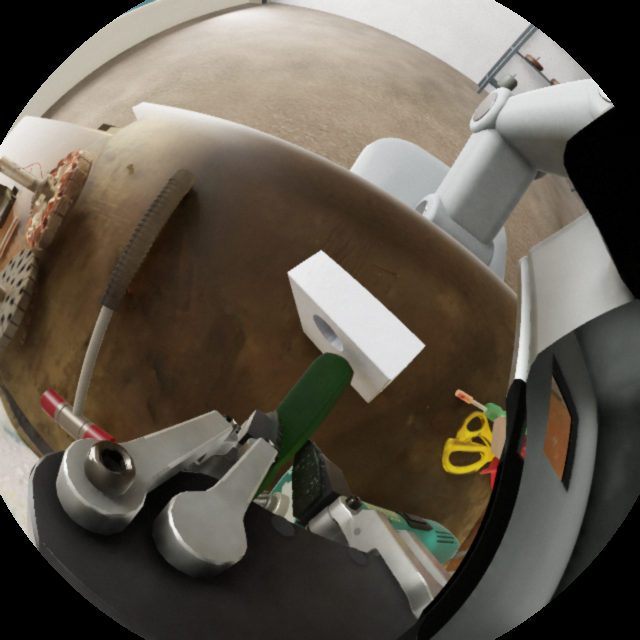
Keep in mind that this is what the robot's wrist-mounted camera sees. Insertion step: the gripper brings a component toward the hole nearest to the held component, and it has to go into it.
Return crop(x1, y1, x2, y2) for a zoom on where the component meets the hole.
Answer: crop(230, 240, 440, 450)
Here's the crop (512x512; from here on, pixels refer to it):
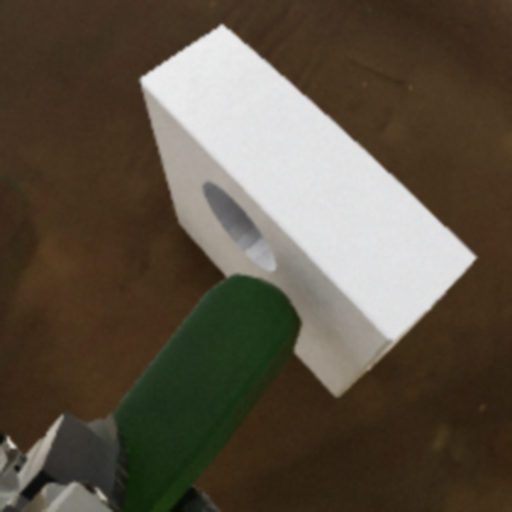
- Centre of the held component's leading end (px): x=272, y=294
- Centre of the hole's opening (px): x=238, y=227
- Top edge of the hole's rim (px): x=202, y=183
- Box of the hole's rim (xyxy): [202, 181, 276, 271]
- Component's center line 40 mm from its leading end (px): x=167, y=427
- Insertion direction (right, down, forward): [0.77, -0.59, 0.25]
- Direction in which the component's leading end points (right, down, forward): [0.60, -0.67, 0.44]
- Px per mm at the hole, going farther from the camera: 1.0
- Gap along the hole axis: 5.5 mm
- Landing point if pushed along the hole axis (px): x=289, y=280

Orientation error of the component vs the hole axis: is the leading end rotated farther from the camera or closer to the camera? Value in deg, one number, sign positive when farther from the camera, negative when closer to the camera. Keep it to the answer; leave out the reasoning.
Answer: +11.2

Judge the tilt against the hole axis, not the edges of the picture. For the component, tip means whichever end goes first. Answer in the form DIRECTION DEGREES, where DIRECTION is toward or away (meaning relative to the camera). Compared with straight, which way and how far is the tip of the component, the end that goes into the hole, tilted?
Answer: away 11.2

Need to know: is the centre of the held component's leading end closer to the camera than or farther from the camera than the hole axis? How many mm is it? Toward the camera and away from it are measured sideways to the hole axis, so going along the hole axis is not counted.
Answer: Can't tell exactly from this view: somewhere between 12.0 mm closer and 1.0 mm closer. I'd look again from closer, or from another side.

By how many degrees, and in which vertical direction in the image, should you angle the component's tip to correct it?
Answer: 11.1° down
